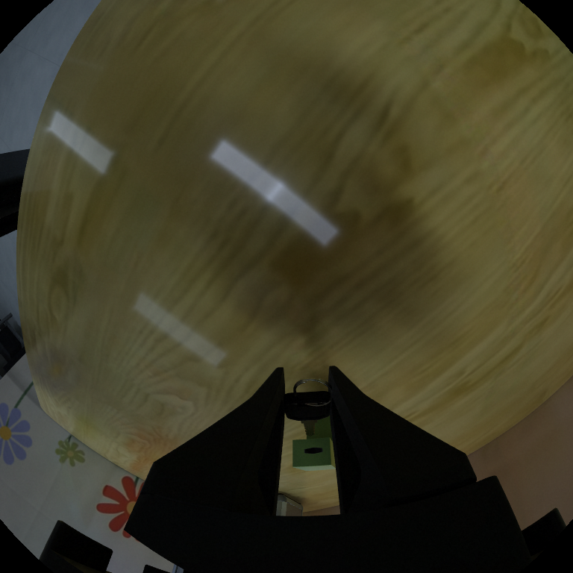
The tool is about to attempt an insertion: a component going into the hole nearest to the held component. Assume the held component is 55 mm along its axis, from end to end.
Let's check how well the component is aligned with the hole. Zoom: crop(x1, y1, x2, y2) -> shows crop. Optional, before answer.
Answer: crop(240, 380, 340, 480)
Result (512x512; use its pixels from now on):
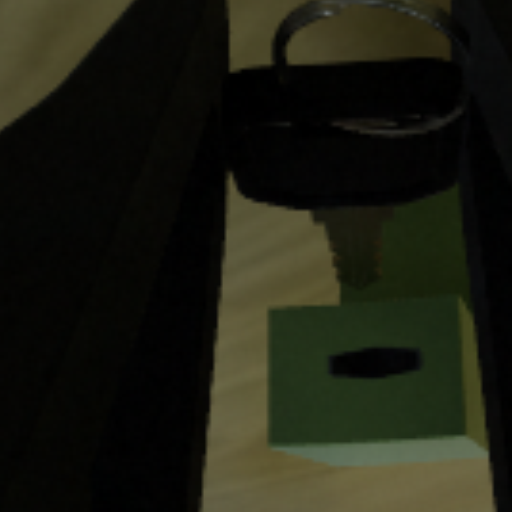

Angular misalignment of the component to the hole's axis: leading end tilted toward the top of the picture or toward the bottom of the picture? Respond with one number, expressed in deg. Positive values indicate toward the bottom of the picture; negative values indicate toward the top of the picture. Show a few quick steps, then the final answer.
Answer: Leading end at [359, 284]
50 mm back along its center line: [335, 45]
If it were straight, that would be at [254, 164]
The difference has a component of 117.1 px toward the top of the picture
At about 11.99 px/mm, that's 117.1 / 11.99 = 9.8 mm
Its back end leans asin(9.8 / 50) = 11° that way, so its leading end points toward the bottom of the picture
Answer: 11

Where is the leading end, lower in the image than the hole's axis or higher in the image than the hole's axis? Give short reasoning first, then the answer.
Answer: Leading end at [359, 284], hole at [374, 362]
Gap along the axis ≈ 2.7 mm
Pushed straight in, it lands at [363, 288]
Its miss has a component of 75.2 px toward the top of the picture
Scale that way ≈ 8.54 px/mm
Offset = 75.2 / 8.54 = 8.8 mm
Answer: higher

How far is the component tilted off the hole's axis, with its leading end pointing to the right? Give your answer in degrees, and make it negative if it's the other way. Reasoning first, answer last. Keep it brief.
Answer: Leading end at [359, 284]
50 mm back along its center line: [335, 45]
If it were straight, that would be at [254, 164]
The difference has a component of 81.2 px to the right
At about 12.9 px/mm, that's 81.2 / 12.9 = 6.3 mm
Its back end leans asin(6.3 / 50) = 7° that way, so its leading end points to the left
Answer: -7

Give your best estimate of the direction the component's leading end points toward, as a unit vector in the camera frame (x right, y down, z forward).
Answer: [0.11, 0.83, 0.55]

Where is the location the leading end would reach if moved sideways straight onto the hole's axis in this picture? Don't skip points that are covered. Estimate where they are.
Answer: [370, 359]
